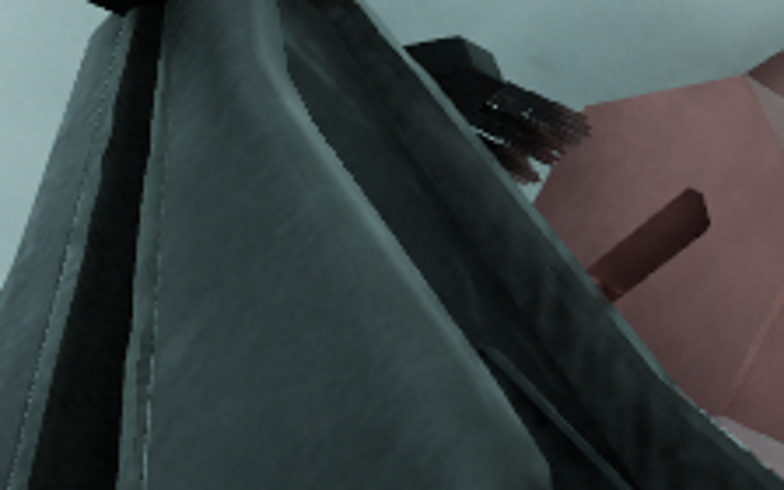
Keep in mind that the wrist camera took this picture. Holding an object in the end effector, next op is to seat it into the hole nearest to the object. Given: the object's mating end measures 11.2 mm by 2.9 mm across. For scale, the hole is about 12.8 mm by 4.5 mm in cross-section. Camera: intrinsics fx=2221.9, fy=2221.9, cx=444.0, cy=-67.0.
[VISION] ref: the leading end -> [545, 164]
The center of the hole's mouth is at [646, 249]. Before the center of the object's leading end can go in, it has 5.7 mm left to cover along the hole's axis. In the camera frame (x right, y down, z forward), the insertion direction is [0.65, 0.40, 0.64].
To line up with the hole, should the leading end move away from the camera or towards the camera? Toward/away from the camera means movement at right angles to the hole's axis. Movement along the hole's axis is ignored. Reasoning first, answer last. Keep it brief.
Leading end at [545, 164], hole at [646, 249]
Gap along the axis ≈ 5.7 mm
Pushed straight in, it lands at [588, 187]
Its miss has a component of 79.9 px away from the camera
Scale that way ≈ 9.14 px/mm
Offset = 79.9 / 9.14 = 8.7 mm
Answer: towards
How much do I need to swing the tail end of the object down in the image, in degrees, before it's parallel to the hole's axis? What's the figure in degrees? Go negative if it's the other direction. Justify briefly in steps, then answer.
Leading end at [545, 164]
10 mm back along its center line: [466, 126]
If it were straight, that would be at [465, 121]
The difference has a component of 3.6 px down in the image
At about 12.84 px/mm, that's 3.6 / 12.84 = 0.3 mm
Its tail end leans asin(0.3 / 10) = 2° that way, so its leading end points up in the image
Answer: -2
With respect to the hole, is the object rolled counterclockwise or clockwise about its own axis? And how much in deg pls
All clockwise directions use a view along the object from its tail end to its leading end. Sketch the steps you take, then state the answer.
Across its leading end, its midline runs from [496, 203] to [595, 124]
Matched to the hole, that would run from [496, 204] to [594, 123]
So it's rolled about 2° clockwise
Answer: 2° clockwise
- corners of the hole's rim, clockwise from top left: [579, 273], [695, 181], [715, 224], [596, 317]
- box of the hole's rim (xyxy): [579, 181, 715, 317]
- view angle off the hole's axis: 42°
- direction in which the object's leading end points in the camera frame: [0.65, 0.37, 0.67]
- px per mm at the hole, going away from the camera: 9.5
